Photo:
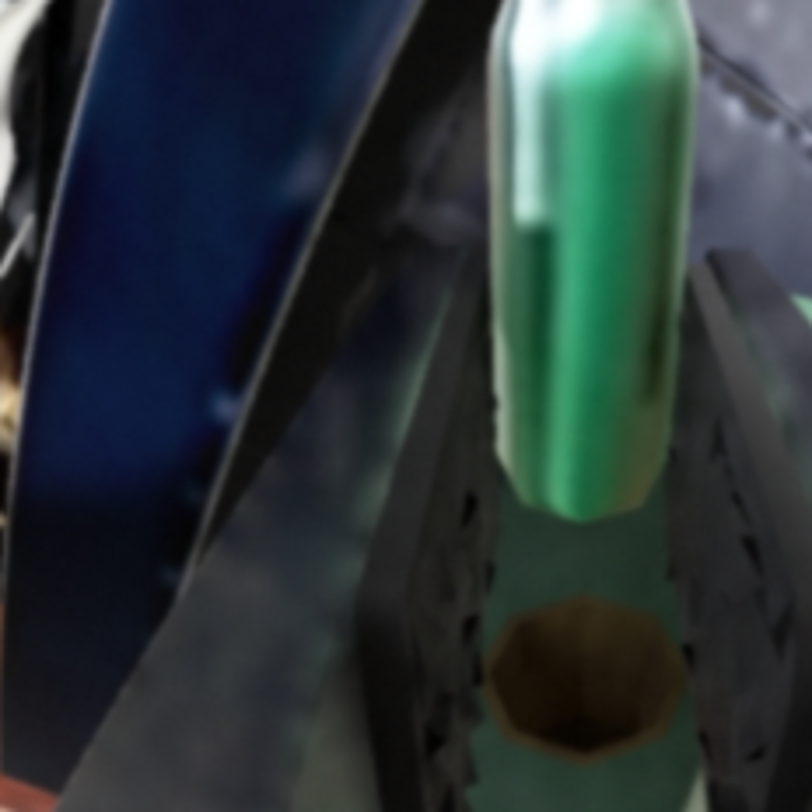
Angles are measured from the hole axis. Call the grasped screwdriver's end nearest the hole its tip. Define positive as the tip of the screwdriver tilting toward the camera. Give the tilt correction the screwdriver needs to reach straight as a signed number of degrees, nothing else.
2

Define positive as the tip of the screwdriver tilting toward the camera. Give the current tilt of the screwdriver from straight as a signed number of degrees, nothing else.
-2

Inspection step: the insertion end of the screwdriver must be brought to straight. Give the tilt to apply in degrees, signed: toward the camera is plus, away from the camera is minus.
2°

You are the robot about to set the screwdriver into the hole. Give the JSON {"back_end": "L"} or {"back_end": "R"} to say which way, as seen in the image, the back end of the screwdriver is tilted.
{"back_end": "R"}

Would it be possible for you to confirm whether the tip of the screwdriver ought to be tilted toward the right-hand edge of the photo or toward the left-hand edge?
It ought to be tilted toward the right-hand edge.

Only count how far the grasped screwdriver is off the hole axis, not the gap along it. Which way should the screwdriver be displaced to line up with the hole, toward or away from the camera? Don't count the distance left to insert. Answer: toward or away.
toward
